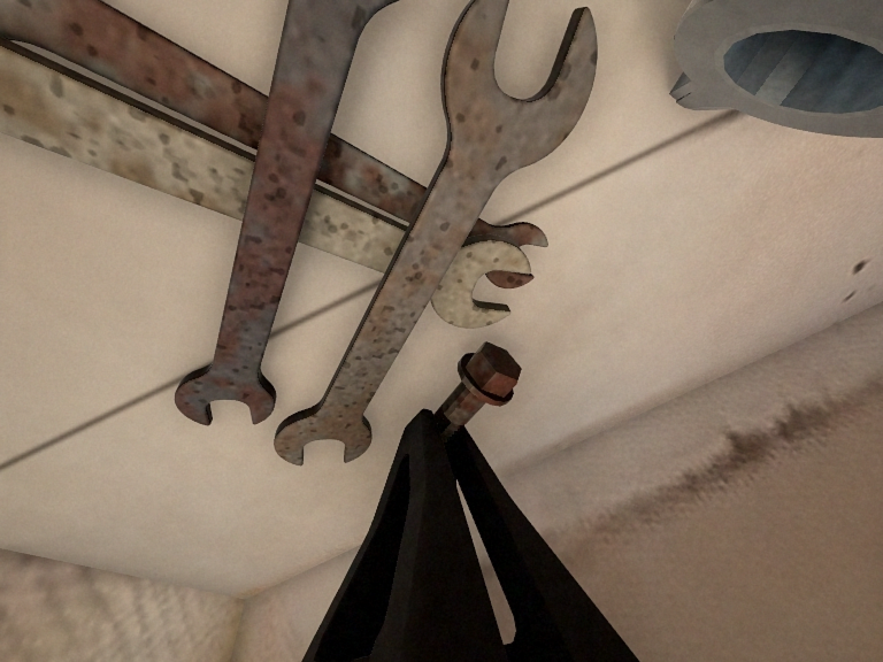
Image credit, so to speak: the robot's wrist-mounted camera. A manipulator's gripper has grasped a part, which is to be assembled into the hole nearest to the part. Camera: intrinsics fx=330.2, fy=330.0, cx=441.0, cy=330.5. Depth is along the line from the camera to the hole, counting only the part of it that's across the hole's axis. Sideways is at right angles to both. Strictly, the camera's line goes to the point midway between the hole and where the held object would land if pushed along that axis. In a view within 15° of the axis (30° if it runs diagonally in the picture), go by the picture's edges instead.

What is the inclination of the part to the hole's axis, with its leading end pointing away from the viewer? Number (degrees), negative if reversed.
0
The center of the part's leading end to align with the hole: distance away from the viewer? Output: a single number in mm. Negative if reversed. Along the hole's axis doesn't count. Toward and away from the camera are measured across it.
-9
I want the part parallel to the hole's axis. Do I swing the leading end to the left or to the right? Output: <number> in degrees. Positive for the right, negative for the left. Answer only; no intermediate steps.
-8
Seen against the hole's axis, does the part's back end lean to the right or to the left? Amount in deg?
8° left
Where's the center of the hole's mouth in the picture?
[801, 76]
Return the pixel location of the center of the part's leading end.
[501, 360]
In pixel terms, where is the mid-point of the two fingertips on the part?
[432, 421]
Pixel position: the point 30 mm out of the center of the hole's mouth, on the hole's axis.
[663, 253]
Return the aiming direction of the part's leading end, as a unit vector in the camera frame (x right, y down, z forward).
[0.51, -0.71, -0.48]
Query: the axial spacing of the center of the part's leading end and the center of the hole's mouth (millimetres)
73
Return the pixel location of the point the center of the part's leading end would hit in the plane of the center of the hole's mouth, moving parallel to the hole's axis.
[688, 69]
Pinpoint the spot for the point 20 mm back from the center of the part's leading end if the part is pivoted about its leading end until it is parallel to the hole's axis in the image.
[470, 408]
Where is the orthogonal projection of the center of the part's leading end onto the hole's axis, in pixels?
[542, 408]
